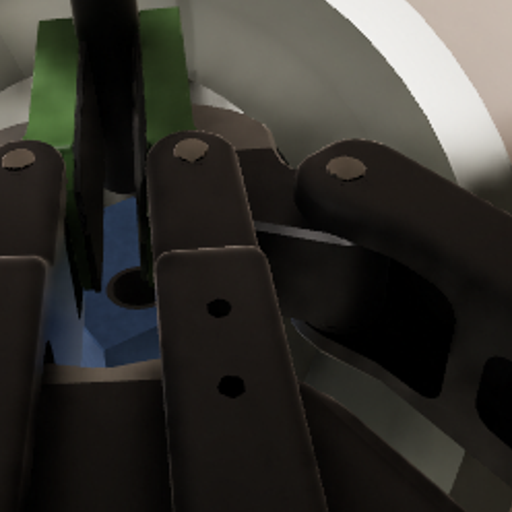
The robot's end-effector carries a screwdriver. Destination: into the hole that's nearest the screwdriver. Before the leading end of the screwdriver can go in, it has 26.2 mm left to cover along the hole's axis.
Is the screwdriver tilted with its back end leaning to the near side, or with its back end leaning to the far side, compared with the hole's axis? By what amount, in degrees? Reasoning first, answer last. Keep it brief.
If it were straight, the screwdriver would be seen about 59° from end-on
It's seen about 44° from end-on
Its back end leans 59 - 44 = 15° to the near side, so its leading end points to the far side
So: 15 degrees to the near side
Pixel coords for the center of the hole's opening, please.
x=140, y=287
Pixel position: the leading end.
x=126, y=183
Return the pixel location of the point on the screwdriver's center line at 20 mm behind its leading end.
x=117, y=108
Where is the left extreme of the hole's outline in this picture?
x=112, y=290
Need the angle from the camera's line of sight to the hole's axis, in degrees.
52
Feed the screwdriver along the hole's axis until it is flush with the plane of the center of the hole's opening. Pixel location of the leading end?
x=139, y=288
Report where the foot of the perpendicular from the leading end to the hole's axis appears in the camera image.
x=127, y=182
